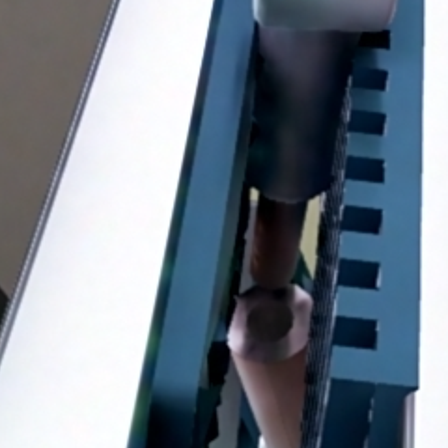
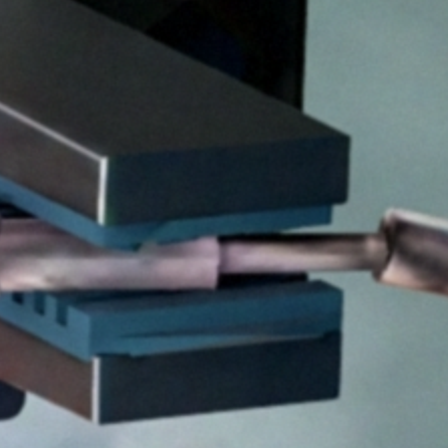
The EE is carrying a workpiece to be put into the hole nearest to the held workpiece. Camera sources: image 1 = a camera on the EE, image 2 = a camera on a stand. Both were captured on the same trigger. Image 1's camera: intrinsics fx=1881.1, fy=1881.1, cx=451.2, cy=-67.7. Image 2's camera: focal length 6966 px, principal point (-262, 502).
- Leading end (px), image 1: (271, 270)
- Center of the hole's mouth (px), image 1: (269, 322)
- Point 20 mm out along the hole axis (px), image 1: (230, 162)
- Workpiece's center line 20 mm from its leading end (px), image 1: (296, 114)
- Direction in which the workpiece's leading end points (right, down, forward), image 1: [-0.15, 0.62, 0.77]
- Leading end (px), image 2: (387, 251)
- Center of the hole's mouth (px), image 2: (385, 244)
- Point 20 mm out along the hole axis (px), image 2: (157, 202)
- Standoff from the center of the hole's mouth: 0.6 mm
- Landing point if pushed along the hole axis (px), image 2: (394, 252)
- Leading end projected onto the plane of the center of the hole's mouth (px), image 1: (272, 275)

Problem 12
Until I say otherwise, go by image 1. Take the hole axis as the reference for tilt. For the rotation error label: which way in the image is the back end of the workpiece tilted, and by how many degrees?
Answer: Right, 10°

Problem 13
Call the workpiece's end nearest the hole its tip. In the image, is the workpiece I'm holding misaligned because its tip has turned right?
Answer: No

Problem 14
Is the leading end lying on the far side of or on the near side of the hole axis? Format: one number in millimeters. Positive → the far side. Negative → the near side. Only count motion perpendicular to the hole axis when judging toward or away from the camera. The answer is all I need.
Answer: 3.5

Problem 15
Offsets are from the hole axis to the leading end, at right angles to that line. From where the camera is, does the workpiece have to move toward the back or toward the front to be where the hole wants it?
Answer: front

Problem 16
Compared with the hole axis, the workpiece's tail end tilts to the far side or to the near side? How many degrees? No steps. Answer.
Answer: Near side, 4 degrees

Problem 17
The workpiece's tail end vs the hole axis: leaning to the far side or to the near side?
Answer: Near side
